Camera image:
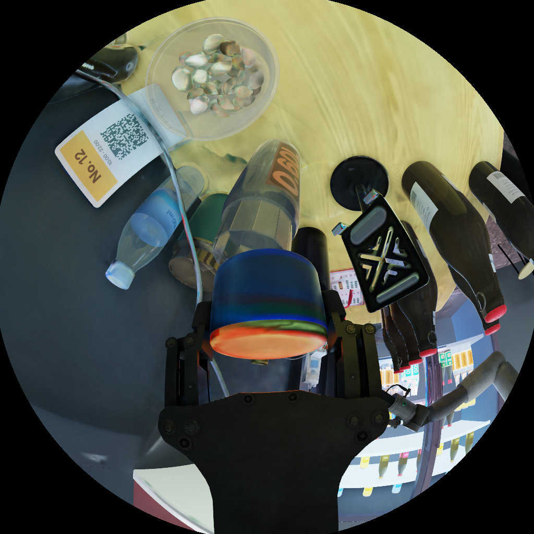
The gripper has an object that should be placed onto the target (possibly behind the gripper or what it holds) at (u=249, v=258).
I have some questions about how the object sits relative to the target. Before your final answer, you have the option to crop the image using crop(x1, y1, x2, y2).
crop(170, 190, 360, 380)
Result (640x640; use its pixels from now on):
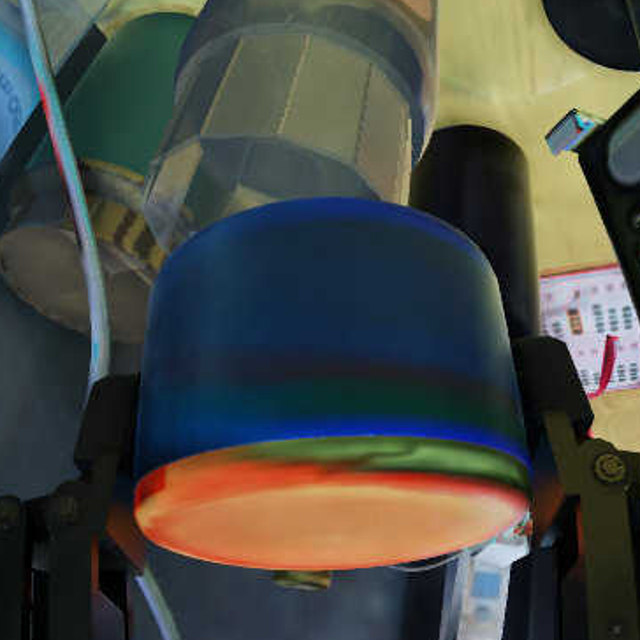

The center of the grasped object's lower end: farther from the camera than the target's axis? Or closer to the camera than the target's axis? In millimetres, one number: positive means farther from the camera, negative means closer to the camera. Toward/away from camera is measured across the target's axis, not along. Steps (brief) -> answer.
Leading end at [324, 315], target at [268, 231]
Gap along the axis ≈ 20.6 mm
Pushed straight on, it lands at [339, 228]
Its miss has a component of 17.7 px closer to the camera
Scale that way ≈ 3.04 px/mm
Offset = 17.7 / 3.04 = 5.8 mm
Answer: -5.8

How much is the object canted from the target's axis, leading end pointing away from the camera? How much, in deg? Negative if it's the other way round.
3

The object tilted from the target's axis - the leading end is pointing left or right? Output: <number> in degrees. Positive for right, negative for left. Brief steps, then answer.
Leading end at [324, 315]
30 mm back along its center line: [332, 472]
If it were straight, that would be at [296, 472]
The difference has a component of 34.2 px right
At about 6.28 px/mm, that's 34.2 / 6.28 = 5.4 mm
Its back end leans asin(5.4 / 30) = 10° that way, so its leading end points left
Answer: -10
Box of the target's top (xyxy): [140, 130, 403, 305]
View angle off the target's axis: 52°
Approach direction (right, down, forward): [0.15, -0.79, 0.59]
